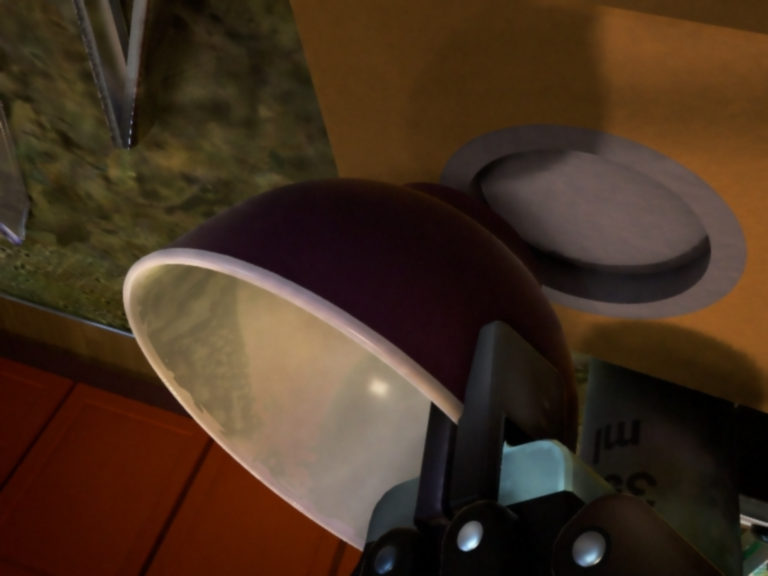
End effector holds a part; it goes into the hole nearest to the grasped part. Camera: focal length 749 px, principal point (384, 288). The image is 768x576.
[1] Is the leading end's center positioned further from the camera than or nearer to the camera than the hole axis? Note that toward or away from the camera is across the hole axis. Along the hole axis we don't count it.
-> nearer

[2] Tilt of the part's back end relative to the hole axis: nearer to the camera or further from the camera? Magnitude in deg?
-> 8° nearer

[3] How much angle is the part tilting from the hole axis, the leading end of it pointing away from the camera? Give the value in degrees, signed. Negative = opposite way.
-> 8

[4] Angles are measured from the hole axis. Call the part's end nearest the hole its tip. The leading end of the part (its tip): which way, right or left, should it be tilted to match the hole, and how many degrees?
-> Left, 9°

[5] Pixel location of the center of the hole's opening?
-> (580, 234)

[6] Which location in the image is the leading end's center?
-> (454, 258)

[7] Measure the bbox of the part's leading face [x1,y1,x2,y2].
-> [374, 181, 542, 326]

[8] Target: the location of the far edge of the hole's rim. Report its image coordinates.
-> (551, 288)

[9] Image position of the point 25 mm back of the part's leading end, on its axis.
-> (406, 322)

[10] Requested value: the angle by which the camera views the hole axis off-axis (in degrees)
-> 56

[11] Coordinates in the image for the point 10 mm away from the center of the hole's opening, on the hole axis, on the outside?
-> (570, 262)

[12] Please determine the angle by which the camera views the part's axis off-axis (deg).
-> 54

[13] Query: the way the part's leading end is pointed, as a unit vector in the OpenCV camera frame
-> [0.53, -0.67, 0.51]

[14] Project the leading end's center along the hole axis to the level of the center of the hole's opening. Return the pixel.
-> (486, 189)

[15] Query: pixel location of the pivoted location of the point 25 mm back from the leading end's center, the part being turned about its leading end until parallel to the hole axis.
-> (419, 336)
